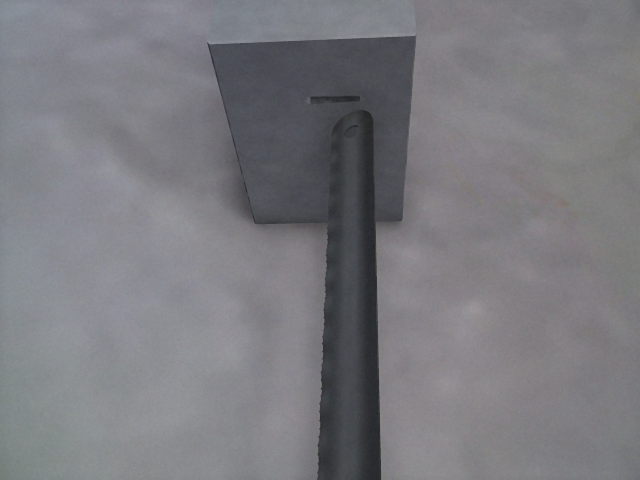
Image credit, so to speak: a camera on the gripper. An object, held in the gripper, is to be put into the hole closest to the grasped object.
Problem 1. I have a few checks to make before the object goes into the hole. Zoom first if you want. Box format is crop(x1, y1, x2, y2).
crop(230, 50, 430, 250)
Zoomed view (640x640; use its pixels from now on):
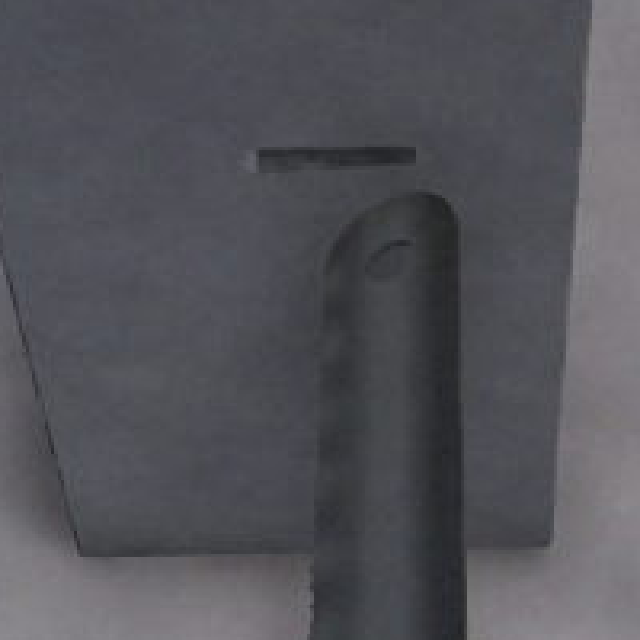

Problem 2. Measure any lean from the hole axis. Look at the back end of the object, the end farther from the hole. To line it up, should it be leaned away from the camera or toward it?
Away

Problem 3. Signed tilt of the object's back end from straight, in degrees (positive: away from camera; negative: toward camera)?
-6°

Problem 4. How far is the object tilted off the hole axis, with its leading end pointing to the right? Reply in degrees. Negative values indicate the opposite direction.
1

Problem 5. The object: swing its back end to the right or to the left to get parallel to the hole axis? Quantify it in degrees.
1 degree right

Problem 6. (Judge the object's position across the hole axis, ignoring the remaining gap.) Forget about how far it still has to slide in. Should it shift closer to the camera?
Yes

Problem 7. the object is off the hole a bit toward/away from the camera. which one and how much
away, 1.8 mm
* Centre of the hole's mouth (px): (335, 160)
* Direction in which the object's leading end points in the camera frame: [0.04, -0.77, 0.63]
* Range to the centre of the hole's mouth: 15.1 cm
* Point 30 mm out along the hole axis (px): (333, 492)
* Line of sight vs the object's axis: 39 degrees
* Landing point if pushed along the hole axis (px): (391, 177)
